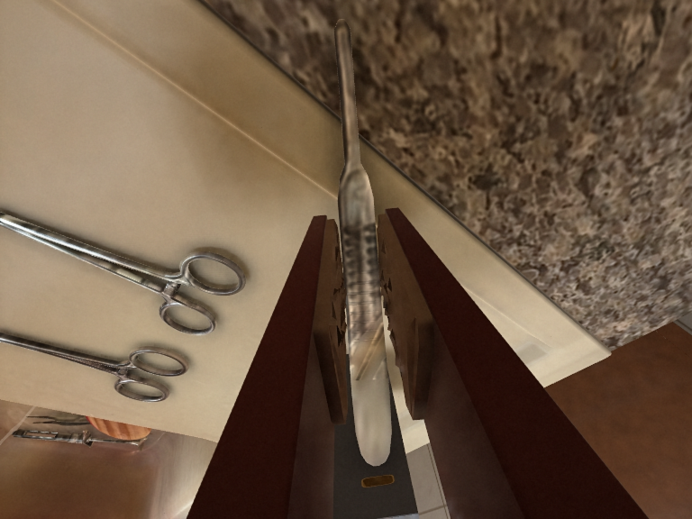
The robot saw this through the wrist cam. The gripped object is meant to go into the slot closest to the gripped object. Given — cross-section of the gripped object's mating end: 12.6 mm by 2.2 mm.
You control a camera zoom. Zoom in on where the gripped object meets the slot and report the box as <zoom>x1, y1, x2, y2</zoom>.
<zoom>280, 340, 450, 510</zoom>
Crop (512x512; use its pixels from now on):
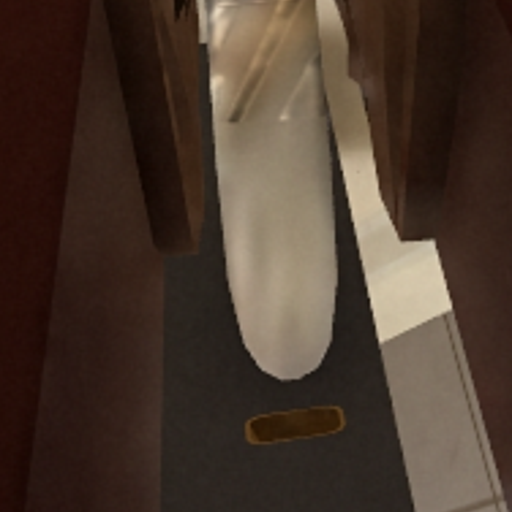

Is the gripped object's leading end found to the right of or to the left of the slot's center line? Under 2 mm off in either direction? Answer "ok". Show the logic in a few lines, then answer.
Leading end at [289, 374], slot at [294, 424]
Gap along the axis ≈ 29.5 mm
Pushed straight in, it lands at [318, 440]
Its miss has a component of 21.8 px right
Scale that way ≈ 6.83 px/mm
Offset = 21.8 / 6.83 = 3.2 mm
Answer: right

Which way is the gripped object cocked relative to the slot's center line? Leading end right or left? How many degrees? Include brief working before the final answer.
Leading end at [289, 374]
50 mm back along its center line: [264, 35]
If it were straight, that would be at [208, 185]
The difference has a component of 56.8 px right
At about 10.52 px/mm, that's 56.8 / 10.52 = 5.4 mm
Its back end leans asin(5.4 / 50) = 6° that way, so its leading end points left
Answer: left, 6°

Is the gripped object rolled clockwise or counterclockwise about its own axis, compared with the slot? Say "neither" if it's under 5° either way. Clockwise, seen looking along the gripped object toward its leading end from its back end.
neither

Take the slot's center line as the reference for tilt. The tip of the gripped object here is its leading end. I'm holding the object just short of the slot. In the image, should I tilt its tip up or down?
Up

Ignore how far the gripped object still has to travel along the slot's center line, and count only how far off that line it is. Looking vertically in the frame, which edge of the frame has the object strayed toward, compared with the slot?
The bottom edge

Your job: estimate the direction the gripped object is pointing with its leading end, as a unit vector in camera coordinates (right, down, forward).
[0.09, 0.95, 0.31]

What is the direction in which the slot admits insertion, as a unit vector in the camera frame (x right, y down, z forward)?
[0.21, 0.79, 0.58]

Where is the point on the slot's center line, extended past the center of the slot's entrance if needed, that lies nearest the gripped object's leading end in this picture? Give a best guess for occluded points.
[263, 357]
